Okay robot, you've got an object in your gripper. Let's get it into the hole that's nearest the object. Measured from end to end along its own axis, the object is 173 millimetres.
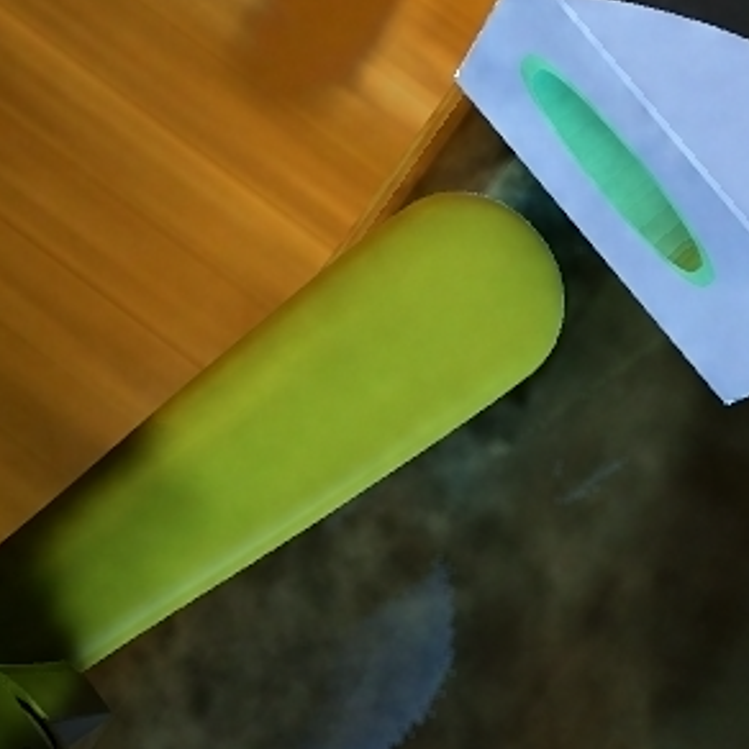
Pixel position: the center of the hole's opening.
(616, 172)
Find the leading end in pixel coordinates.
(539, 237)
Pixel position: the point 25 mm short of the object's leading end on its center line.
(359, 369)
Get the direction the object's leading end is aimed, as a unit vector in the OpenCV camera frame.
[0.73, -0.55, 0.40]
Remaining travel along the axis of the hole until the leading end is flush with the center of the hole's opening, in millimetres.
10.9 mm
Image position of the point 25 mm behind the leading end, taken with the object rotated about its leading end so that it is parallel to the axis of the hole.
(366, 377)
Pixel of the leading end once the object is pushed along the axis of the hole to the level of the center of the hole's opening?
(610, 179)
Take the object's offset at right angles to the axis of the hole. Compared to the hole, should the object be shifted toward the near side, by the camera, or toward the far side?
Toward the near side, 3.2 mm.
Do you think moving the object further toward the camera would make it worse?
No
